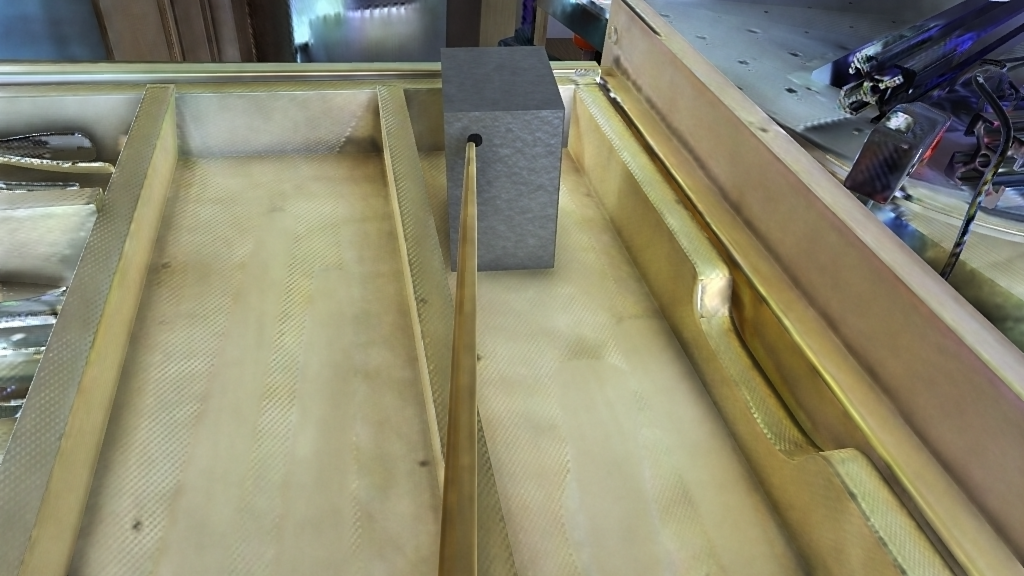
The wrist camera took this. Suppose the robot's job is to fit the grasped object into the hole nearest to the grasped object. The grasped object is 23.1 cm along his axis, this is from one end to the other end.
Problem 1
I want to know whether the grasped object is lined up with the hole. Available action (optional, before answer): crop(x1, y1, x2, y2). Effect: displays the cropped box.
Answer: crop(420, 100, 520, 200)
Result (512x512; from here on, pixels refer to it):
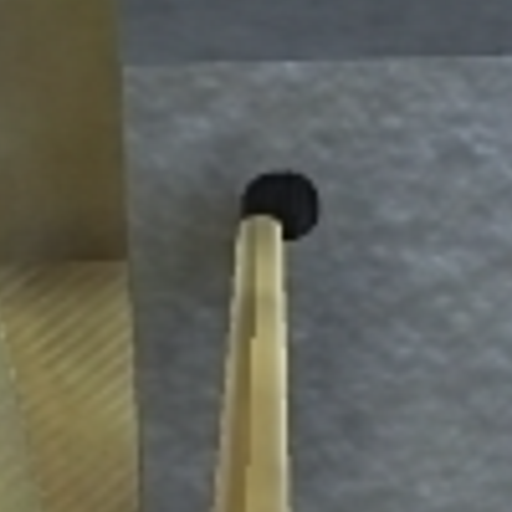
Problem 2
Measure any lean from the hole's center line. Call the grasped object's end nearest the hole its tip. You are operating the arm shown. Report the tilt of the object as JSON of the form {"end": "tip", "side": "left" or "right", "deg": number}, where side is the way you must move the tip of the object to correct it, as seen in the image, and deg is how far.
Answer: {"end": "tip", "side": "left", "deg": 4}
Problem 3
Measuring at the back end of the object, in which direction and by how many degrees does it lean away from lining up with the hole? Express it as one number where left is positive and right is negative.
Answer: +4°
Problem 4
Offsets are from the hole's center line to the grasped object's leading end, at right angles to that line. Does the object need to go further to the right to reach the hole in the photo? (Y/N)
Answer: Y
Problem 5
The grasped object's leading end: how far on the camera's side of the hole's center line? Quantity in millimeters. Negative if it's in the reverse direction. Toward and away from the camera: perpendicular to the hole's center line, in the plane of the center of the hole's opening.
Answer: 0.5
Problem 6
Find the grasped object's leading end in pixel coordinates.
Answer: x=260, y=234
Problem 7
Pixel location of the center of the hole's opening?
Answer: x=280, y=207
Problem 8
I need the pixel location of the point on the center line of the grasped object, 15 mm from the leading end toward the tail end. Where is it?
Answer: x=256, y=354
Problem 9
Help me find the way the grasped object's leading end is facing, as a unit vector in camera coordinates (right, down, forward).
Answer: [-0.03, -0.65, 0.76]
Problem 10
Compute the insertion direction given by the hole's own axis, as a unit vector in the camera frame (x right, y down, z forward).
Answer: [-0.09, -0.64, 0.76]
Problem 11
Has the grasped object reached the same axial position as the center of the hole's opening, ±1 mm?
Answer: No
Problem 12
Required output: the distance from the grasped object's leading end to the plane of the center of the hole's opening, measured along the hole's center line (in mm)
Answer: 4.3
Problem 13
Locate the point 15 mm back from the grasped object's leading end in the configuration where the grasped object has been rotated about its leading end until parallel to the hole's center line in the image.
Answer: x=272, y=351
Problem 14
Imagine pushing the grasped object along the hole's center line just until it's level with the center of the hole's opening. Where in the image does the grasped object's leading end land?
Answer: x=257, y=202
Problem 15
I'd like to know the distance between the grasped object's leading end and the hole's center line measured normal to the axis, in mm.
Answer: 1.6
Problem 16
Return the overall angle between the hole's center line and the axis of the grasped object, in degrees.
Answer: 4
